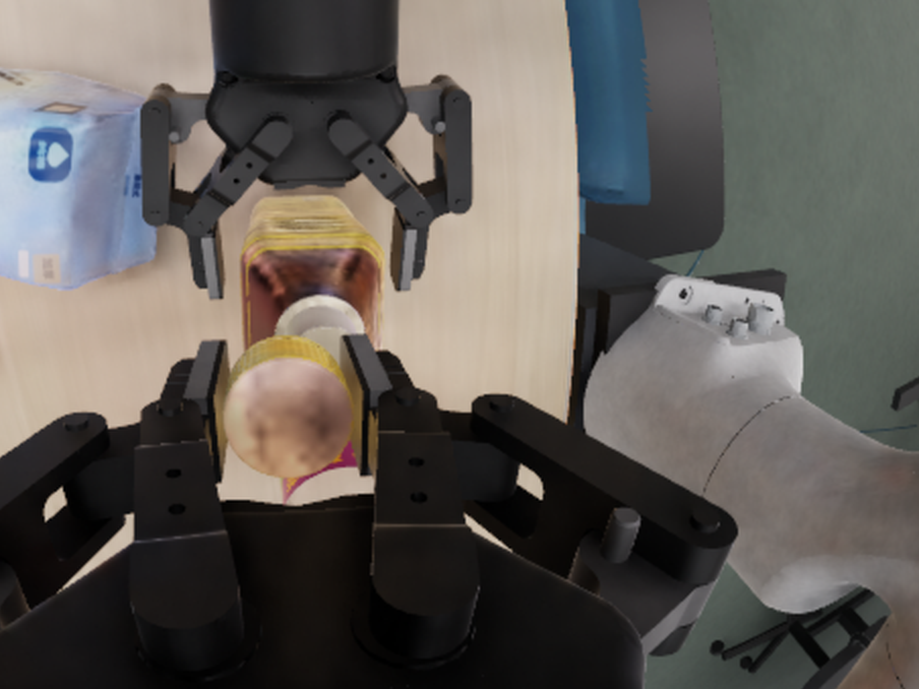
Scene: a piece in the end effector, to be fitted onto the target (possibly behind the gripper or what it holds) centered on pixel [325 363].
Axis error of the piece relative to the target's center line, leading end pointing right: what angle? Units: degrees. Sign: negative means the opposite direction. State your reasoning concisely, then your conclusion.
Leading end at (286, 392)
20 mm back along its center line: (288, 417)
If it were straight, that would be at (287, 429)
The difference has a component of 2.3 px right
At about 4.18 px/mm, that's 2.3 / 4.18 = 0.6 mm
Its back end leans asin(0.6 / 20) = 2° that way, so its leading end points left
So: -2
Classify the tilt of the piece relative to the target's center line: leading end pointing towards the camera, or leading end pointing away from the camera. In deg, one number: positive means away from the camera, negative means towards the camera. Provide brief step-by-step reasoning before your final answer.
If it were straight, the piece would be seen about 26° from end-on
It's seen about 17° from end-on
Its back end leans 26 - 17 = 9° towards the camera, so its leading end points away from the camera
So: 9
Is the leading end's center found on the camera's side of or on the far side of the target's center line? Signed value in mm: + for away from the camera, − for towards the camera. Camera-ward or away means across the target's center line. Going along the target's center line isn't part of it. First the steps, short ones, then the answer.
Leading end at (286, 392), target at (325, 363)
Gap along the axis ≈ 25.2 mm
Pushed straight on, it lands at (284, 357)
Its miss has a component of 11.6 px towards the camera
Scale that way ≈ 2.94 px/mm
Offset = 11.6 / 2.94 = 3.9 mm
So: -3.9
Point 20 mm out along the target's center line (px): (330, 391)
